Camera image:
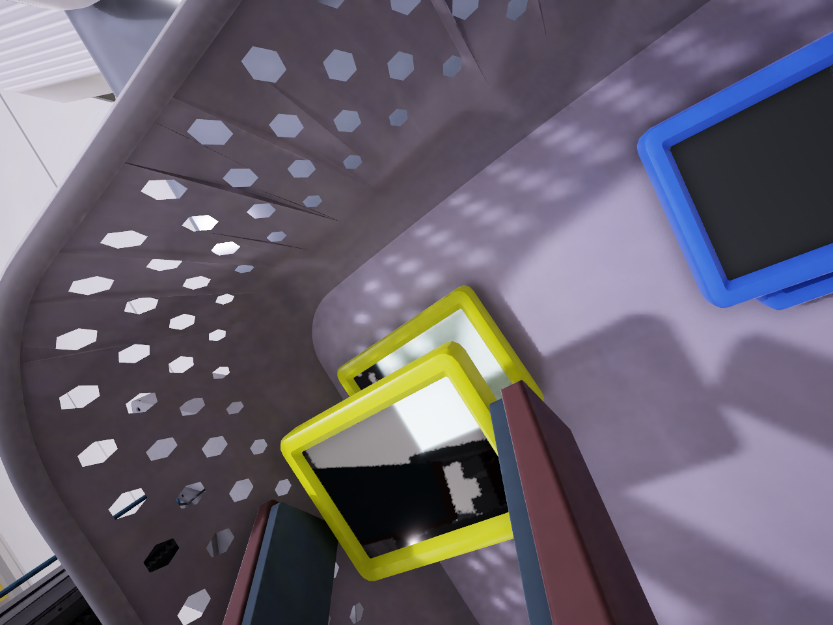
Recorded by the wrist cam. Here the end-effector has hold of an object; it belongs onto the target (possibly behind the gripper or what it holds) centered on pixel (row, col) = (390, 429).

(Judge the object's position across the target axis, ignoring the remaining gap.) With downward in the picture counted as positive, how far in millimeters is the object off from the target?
+5 mm

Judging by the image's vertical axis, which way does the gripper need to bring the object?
Up

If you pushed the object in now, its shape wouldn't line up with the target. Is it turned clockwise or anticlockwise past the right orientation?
It's turned clockwise past it.

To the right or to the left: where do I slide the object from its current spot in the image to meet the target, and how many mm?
To the left, 5 mm

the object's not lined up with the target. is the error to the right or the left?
to the right

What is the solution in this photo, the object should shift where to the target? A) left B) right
A
